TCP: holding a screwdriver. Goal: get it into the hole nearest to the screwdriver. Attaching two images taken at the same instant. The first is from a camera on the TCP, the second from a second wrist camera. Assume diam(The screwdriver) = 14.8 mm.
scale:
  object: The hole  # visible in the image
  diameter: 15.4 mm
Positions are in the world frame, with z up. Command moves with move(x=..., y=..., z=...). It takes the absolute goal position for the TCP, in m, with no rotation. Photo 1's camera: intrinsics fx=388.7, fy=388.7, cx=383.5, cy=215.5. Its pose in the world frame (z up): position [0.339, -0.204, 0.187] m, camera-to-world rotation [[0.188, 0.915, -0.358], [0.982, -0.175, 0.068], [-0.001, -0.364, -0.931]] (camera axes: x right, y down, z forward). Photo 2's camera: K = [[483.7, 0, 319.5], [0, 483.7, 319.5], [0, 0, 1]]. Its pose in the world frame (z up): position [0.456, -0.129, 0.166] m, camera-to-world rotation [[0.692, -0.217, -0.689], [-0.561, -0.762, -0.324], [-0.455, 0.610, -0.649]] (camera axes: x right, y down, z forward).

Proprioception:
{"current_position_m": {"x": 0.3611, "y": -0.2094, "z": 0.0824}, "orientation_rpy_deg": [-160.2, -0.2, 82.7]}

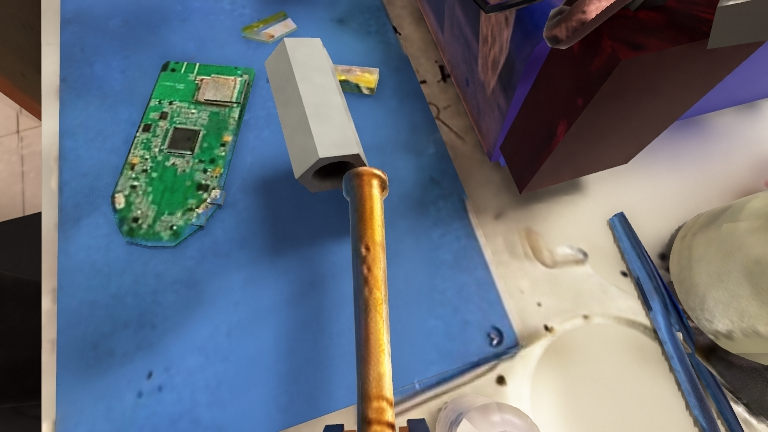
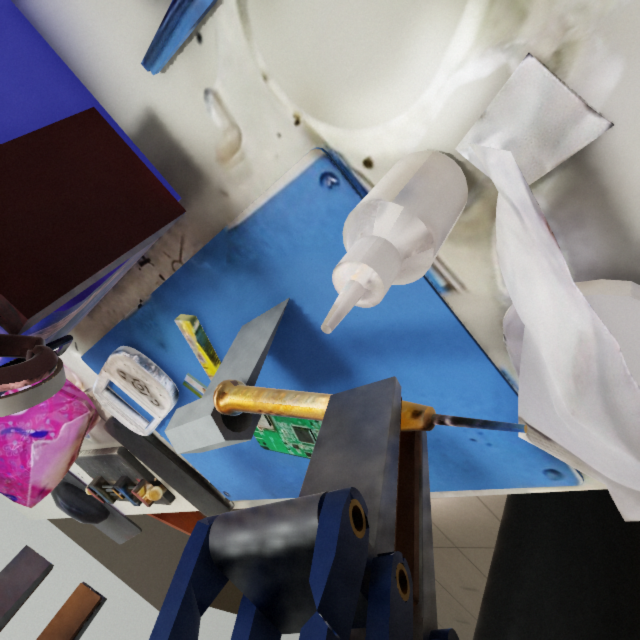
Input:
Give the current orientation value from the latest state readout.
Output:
[-160.2, -0.2, 82.7]

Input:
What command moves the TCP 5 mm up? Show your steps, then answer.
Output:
Now at {"x": 0.3611, "y": -0.2094, "z": 0.0824}
Move by {"x": 0.0000, "y": 0.0000, "z": 0.0050}
x: 0.3611 + 0.0000 = 0.3611
y: -0.2094 + 0.0000 = -0.2094
z: 0.0824 + 0.0050 = 0.0874
=> move(x=0.3611, y=-0.2094, z=0.0874)

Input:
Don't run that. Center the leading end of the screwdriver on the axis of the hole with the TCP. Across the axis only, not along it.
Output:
move(x=0.3623, y=-0.2190, z=0.0826)
